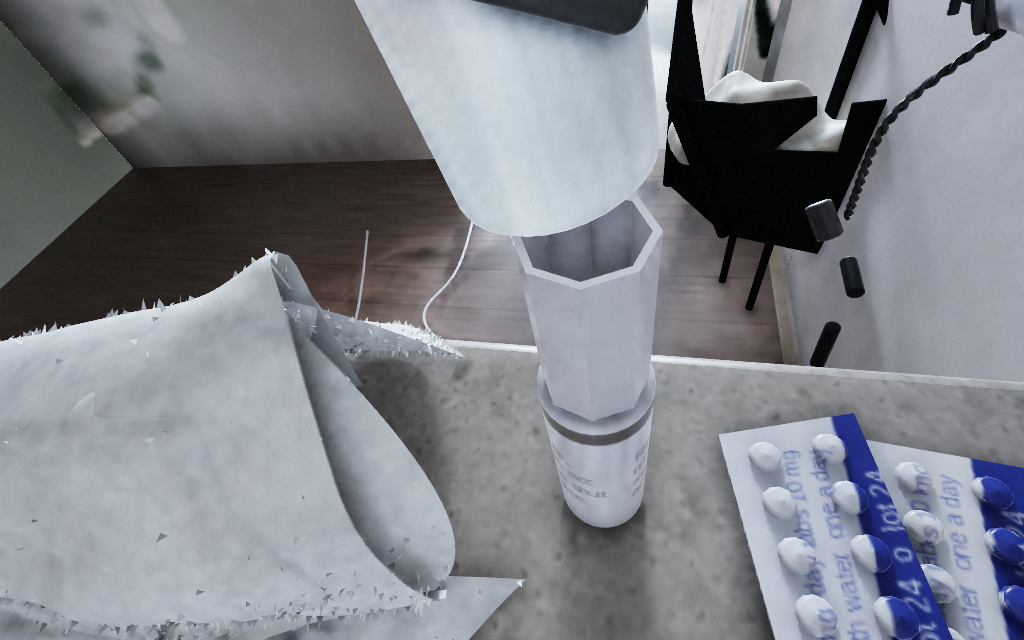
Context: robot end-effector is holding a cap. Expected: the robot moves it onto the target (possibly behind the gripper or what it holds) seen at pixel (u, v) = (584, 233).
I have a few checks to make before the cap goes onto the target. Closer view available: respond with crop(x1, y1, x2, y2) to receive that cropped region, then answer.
crop(300, 0, 770, 470)
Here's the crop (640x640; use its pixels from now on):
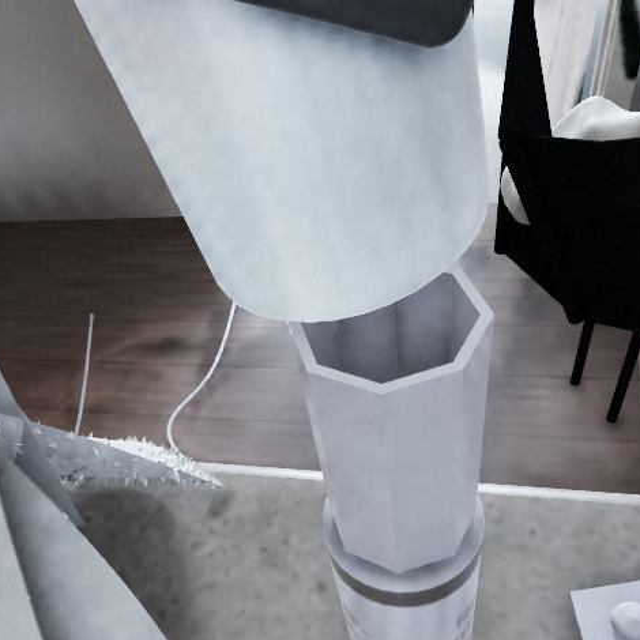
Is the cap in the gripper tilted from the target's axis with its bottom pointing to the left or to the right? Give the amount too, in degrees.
9° right
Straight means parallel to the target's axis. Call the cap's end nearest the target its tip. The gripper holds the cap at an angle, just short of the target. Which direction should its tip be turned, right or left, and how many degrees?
Left, 9 degrees
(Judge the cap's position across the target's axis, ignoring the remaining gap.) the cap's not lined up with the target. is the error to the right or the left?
to the left
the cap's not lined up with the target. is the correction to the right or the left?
to the right
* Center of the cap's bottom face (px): [348, 236]
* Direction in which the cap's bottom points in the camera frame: [0.32, 0.61, 0.73]
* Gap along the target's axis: 12.2 mm
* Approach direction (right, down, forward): [0.17, 0.62, 0.77]
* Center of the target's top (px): [387, 317]
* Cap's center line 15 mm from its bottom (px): [307, 99]
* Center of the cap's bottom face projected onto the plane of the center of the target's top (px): [358, 320]
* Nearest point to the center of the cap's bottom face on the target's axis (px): [381, 231]
